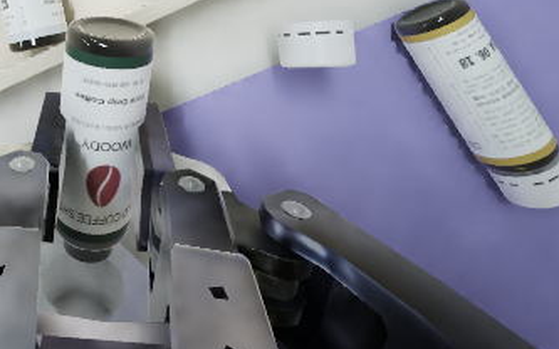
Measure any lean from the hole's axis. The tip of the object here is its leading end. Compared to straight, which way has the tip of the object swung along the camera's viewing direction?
Away from the camera
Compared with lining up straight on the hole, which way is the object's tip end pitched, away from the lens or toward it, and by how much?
Away from the lens, 2°
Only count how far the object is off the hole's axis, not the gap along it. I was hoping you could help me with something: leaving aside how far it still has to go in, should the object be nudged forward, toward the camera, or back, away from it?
forward
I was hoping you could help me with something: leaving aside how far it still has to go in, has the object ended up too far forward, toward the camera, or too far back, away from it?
back
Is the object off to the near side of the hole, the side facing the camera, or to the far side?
far
